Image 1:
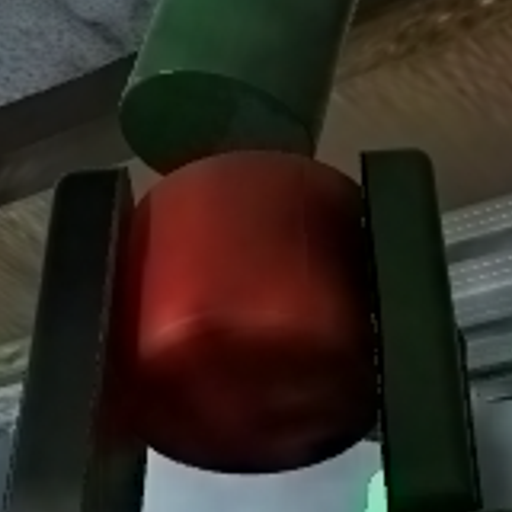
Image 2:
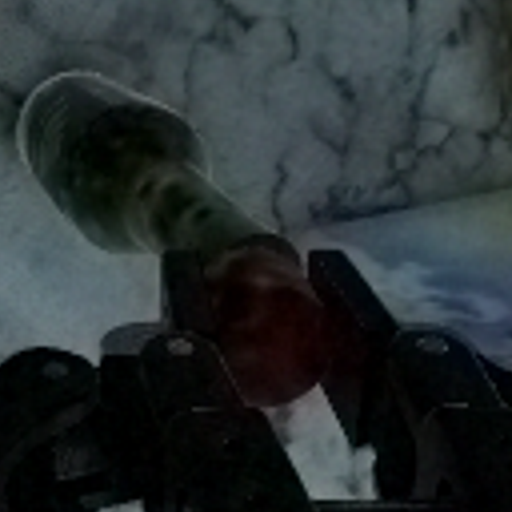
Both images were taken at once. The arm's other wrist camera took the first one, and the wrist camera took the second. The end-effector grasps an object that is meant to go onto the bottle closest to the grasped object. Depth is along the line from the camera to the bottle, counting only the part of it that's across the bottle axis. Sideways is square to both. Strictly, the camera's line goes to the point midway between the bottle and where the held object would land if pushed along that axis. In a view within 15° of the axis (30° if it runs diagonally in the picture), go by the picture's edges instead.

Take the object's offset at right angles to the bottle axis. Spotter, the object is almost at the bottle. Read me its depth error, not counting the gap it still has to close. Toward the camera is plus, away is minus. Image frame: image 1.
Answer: +2.2 mm
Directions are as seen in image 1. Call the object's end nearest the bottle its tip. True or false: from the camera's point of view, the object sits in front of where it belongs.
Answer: True
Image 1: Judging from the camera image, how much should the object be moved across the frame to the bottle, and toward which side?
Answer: 6.7 mm toward the left
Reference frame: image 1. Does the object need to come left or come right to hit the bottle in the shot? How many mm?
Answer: Left, 6.7 mm
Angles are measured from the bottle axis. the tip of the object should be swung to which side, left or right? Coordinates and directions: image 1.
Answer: right
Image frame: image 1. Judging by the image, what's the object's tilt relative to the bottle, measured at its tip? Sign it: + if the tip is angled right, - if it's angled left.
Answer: -12°
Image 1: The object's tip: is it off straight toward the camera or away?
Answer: Away, by 8°.
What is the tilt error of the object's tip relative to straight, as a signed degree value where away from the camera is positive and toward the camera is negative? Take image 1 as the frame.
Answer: +8°
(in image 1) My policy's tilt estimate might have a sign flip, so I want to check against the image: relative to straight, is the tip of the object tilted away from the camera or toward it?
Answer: The tip is tilted away from the camera.
